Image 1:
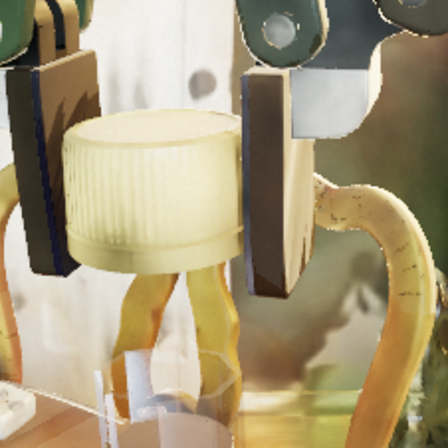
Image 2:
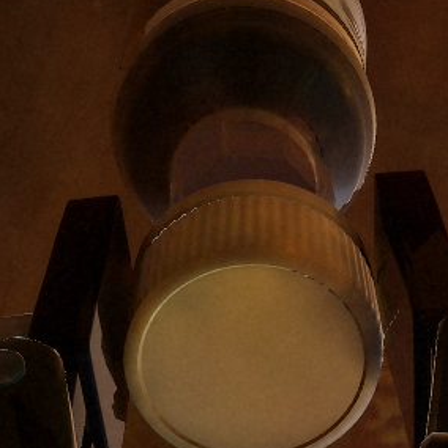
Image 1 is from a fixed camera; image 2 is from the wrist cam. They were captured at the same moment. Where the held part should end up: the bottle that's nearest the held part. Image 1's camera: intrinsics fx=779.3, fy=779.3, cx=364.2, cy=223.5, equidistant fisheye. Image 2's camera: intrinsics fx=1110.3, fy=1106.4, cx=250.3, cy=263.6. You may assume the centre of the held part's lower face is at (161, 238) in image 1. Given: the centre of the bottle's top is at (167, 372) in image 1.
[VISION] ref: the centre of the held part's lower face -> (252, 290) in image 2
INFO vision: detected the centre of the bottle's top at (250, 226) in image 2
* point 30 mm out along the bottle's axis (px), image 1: (161, 212)
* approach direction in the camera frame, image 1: [-0.04, 0.97, 0.22]
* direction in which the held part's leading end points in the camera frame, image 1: [-0.02, 0.95, 0.32]
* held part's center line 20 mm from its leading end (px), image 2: (254, 370)
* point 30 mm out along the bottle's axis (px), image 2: (253, 303)
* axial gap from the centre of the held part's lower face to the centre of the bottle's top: 25.4 mm
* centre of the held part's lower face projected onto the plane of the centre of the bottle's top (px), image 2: (250, 227)
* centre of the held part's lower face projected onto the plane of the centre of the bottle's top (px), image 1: (167, 372)
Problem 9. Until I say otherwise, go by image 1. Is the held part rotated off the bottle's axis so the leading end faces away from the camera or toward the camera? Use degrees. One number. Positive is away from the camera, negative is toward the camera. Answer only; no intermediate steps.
+5
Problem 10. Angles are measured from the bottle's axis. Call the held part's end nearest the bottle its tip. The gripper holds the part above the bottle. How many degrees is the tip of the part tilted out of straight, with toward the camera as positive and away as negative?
-5°
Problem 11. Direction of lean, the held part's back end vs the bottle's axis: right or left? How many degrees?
left, 2 degrees
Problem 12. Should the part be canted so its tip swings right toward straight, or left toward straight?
Left
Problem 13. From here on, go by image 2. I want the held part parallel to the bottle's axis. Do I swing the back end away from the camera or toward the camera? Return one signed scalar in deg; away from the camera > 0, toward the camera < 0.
-6
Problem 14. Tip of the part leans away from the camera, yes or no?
No
